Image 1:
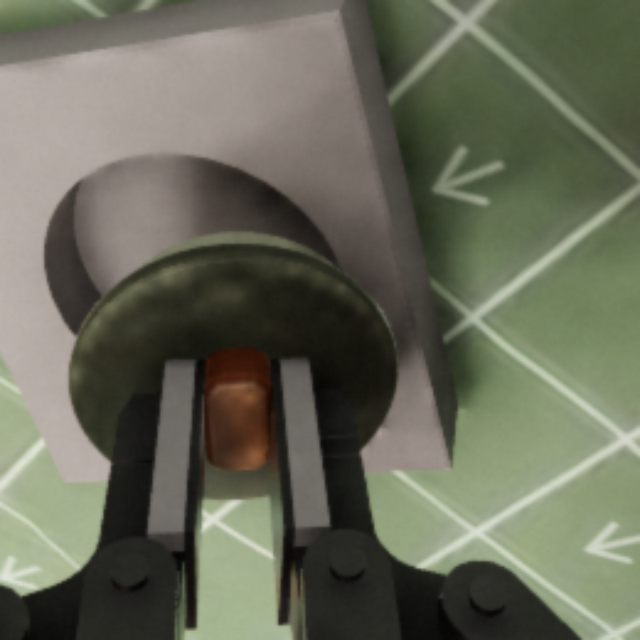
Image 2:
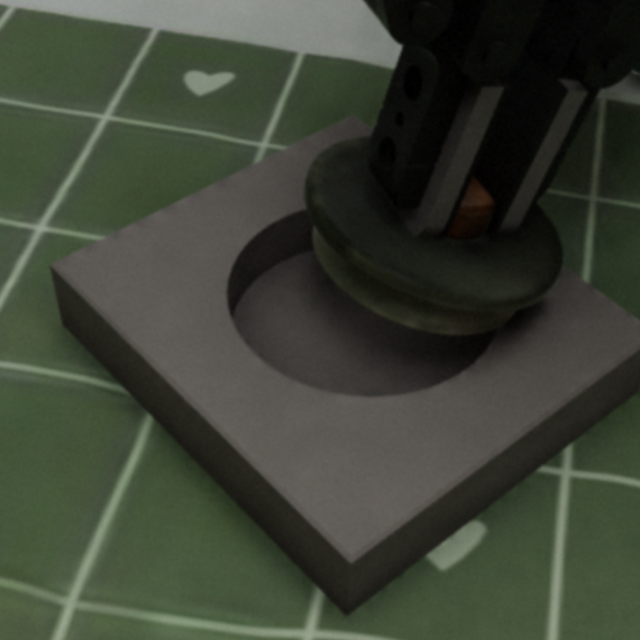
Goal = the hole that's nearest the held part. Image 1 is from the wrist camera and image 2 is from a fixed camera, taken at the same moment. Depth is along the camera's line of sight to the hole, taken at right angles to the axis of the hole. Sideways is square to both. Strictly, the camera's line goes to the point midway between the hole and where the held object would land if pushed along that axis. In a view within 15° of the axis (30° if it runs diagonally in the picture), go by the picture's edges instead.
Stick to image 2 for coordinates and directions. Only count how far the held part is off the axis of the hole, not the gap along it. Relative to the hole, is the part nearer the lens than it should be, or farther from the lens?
Farther

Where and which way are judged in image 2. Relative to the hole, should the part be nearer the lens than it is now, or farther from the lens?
Nearer

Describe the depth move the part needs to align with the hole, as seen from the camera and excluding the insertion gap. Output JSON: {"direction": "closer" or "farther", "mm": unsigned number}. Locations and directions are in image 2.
{"direction": "closer", "mm": 3.0}

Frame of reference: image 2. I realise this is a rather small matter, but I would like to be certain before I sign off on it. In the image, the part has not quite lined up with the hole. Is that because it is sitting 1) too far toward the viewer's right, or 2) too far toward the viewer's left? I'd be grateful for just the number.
1

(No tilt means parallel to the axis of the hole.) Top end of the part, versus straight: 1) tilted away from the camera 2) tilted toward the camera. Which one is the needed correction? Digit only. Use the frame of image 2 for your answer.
2

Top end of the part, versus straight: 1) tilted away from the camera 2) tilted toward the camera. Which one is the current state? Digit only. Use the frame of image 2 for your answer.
1

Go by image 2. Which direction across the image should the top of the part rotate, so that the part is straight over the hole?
Left
